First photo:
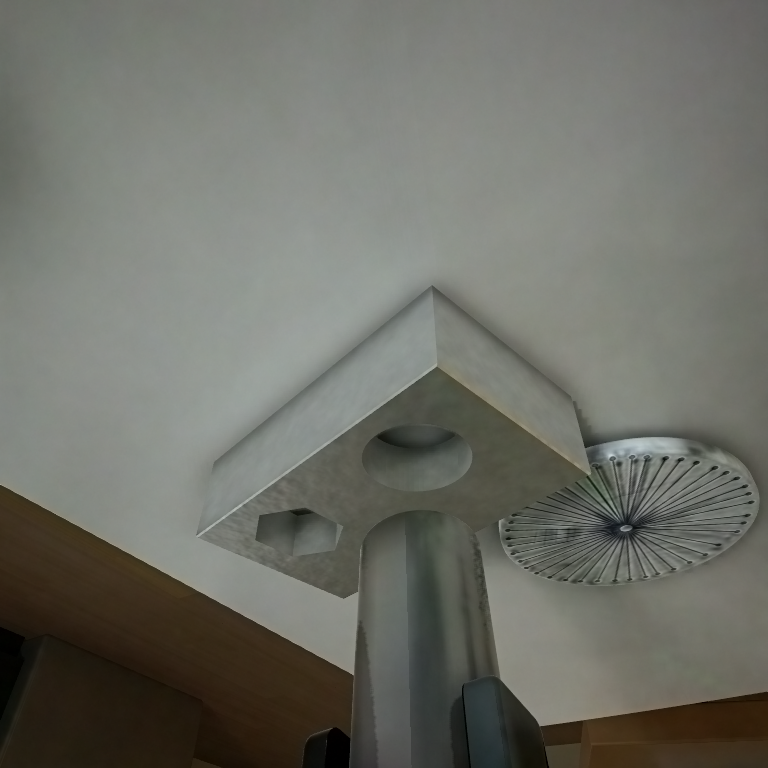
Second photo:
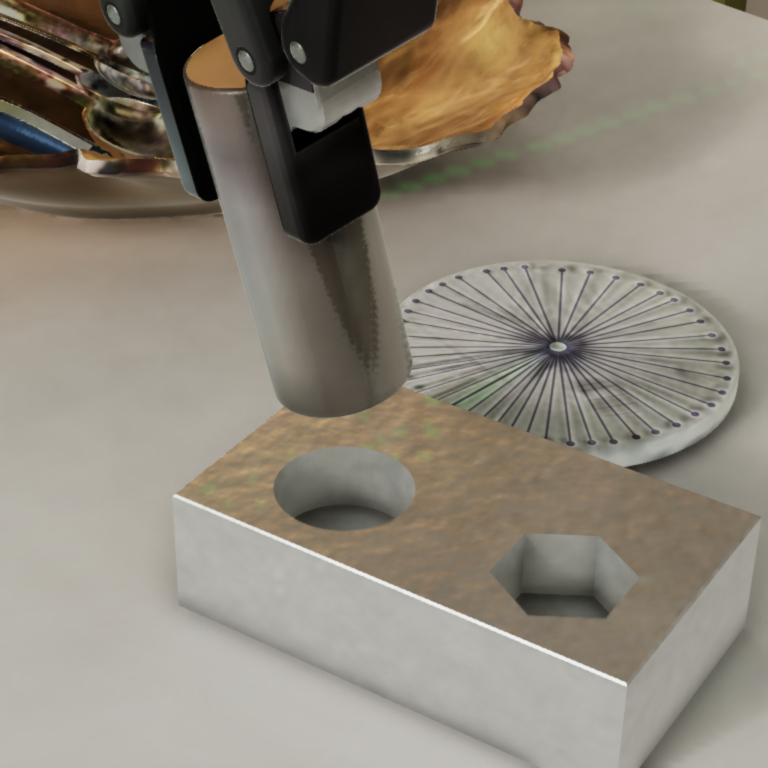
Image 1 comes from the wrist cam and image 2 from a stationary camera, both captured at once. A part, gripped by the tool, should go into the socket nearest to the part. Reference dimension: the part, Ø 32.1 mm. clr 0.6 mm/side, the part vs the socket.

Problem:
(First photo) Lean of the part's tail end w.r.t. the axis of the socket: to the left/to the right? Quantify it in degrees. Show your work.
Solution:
Leading end at [420, 551]
50 mm back along its center line: [429, 741]
If it were straight, that would be at [426, 762]
The difference has a component of 3.5 px to the right
At about 4.8 px/mm, that's 3.5 / 4.8 = 0.7 mm
Its tail end leans asin(0.7 / 50) = 1° that way, so its leading end points to the left
Answer: 1 degree right
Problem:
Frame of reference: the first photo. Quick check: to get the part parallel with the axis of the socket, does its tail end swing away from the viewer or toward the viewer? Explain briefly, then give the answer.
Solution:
If it were straight, the part would be seen about 60° from end-on
It's seen about 48° from end-on
Its tail end leans 60 - 48 = 12° toward the viewer, so its leading end points away from the viewer
Answer: Away
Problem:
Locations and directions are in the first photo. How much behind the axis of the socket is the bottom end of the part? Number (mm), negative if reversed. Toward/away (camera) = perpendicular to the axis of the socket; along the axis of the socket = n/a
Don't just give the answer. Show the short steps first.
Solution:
The first photo: leading end at [420, 551], socket at [416, 459]
The second photo: leading end at [343, 375], socket at [344, 487]
Let g be the gap along the axis, d the offset away from the first photo's camera, and s the offset to the right in the first photo
s ≈ 0.1 mm
In the first photo it looks 24.6 mm out along the axis: 0.79 g + 0.61 d = 24.6
In the second photo it looks -0.3 mm across the axis (right is positive): 0.98 d - 0.22 s = -0.3
Solving: g = 31.4 mm, d = -0.3 mm
Answer: -0.3
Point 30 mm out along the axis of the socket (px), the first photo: [419, 548]
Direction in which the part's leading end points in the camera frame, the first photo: [0.01, -0.55, 0.84]
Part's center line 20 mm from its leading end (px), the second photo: [324, 303]
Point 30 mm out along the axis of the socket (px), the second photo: [344, 380]
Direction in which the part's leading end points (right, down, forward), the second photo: [0.20, 0.80, 0.57]
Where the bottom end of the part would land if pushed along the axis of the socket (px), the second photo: [343, 487]
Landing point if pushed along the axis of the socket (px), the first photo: [417, 458]
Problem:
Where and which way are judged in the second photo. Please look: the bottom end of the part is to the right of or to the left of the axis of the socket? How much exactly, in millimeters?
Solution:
0.3 mm left
